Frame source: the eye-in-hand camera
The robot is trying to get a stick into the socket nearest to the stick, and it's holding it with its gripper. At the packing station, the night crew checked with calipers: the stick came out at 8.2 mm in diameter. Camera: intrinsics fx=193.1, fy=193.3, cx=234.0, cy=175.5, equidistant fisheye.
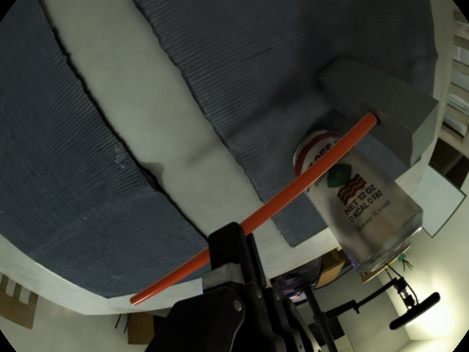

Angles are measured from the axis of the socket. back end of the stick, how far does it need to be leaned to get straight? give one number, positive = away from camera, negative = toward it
+10°
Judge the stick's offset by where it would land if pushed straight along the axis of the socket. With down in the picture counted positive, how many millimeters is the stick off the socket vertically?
-2 mm
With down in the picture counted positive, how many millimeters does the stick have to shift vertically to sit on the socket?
2 mm
